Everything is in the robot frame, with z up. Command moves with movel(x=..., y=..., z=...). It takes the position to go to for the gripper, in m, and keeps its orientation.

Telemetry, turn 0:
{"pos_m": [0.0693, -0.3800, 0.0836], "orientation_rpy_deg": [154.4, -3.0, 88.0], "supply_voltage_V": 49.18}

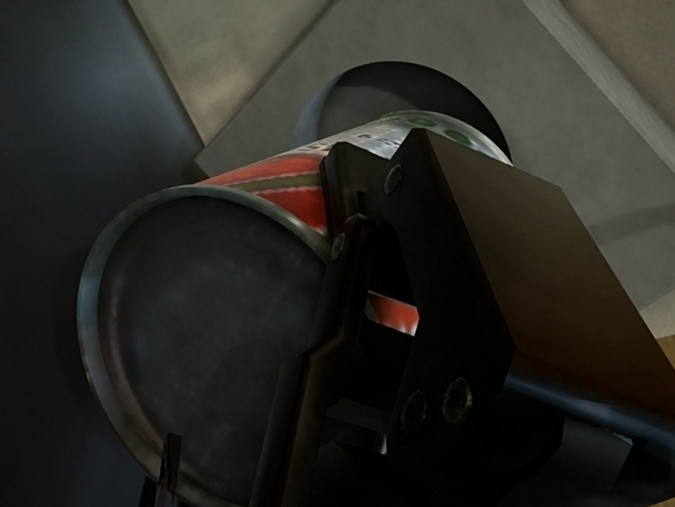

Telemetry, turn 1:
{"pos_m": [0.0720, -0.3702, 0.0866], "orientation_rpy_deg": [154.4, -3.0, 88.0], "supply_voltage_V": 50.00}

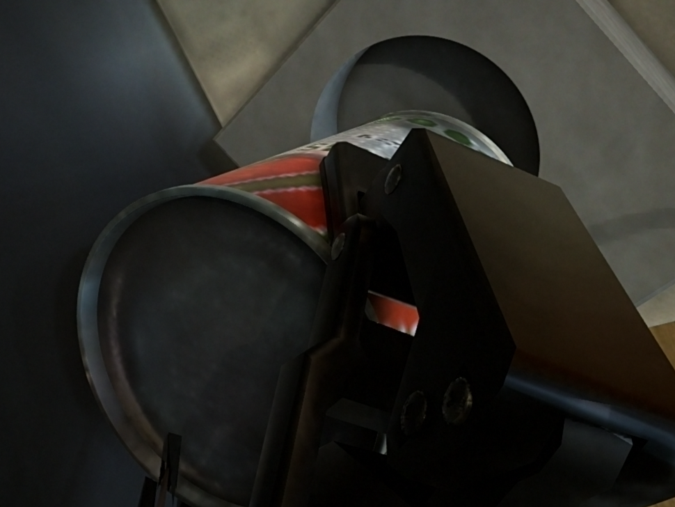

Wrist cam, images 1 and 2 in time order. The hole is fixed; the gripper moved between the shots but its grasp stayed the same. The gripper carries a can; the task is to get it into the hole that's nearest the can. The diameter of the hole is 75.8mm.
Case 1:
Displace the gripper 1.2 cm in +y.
movel(x=0.0720, y=-0.3582, z=0.0866)
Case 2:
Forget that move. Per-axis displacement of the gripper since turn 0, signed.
[0.0027, 0.0098, 0.0030]
